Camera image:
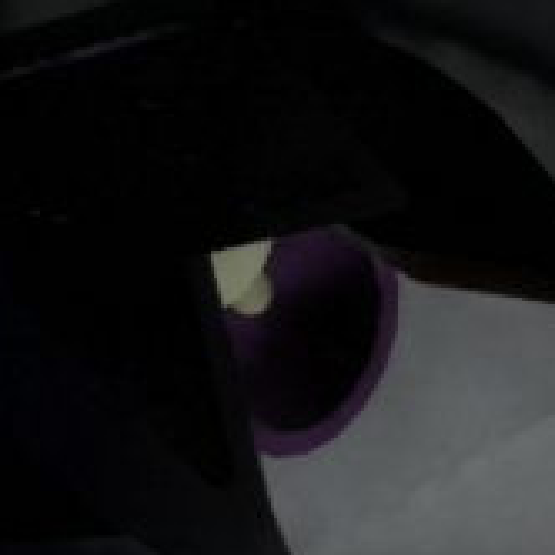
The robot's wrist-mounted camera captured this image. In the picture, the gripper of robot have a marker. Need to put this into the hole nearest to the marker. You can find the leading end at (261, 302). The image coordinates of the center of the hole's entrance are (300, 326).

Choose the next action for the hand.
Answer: Tilt the marker's back end 13.8 deg down in the image and 4.6 deg away from the camera, pivoting on its leading end. Move the marker 3.1 mm towards the camera. Then guide it straight in.
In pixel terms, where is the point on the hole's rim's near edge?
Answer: (370, 358)
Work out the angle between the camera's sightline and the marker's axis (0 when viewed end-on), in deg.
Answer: 44.3
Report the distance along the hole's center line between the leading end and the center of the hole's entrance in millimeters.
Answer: 1.3 mm
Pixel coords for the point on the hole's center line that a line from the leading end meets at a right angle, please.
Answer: (287, 320)
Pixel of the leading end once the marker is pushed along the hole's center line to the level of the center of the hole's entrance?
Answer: (274, 308)
